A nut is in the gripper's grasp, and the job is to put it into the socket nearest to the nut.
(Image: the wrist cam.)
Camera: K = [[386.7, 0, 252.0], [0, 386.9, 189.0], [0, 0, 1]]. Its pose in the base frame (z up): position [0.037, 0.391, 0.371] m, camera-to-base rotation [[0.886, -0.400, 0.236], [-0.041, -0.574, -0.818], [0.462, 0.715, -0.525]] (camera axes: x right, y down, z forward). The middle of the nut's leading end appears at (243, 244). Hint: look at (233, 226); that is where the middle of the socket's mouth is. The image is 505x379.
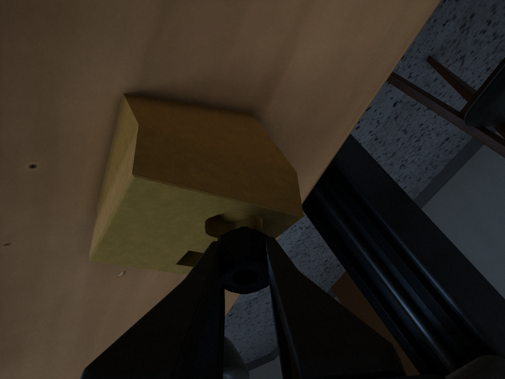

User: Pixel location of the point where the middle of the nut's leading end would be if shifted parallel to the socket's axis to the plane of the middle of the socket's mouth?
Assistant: (242, 226)

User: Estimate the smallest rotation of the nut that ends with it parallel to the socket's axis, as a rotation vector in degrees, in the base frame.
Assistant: [14, 0, 6]

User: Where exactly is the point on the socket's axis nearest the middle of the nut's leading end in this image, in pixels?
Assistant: (234, 244)

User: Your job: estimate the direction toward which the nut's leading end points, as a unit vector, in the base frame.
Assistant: [0.39, -0.24, -0.89]

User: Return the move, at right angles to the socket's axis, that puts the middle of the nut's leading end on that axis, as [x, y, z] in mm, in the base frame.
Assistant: [-3.2, 0.0, -1.4]

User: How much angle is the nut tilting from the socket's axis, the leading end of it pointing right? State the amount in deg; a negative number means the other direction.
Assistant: 1

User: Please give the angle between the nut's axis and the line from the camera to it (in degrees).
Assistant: 49°

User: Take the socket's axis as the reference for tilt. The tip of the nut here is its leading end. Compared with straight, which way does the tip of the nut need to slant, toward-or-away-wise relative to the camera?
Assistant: Toward the camera

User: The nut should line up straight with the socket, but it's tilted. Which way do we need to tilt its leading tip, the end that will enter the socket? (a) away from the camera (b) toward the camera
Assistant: b

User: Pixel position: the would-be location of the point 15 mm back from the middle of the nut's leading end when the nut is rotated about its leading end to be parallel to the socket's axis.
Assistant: (245, 281)

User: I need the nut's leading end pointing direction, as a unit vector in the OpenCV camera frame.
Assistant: [-0.05, -0.65, 0.76]

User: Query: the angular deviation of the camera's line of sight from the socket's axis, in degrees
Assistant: 62°

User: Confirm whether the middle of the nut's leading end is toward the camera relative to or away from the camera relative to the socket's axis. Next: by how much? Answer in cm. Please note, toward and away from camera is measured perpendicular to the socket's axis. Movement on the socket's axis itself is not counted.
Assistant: toward, 0.01 cm

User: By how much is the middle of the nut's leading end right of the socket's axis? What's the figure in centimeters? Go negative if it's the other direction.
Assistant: 0.34

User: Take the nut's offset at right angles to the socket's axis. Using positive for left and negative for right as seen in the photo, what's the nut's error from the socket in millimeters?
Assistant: -3.4 mm

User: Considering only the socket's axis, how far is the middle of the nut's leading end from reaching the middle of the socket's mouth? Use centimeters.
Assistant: 0.80 cm
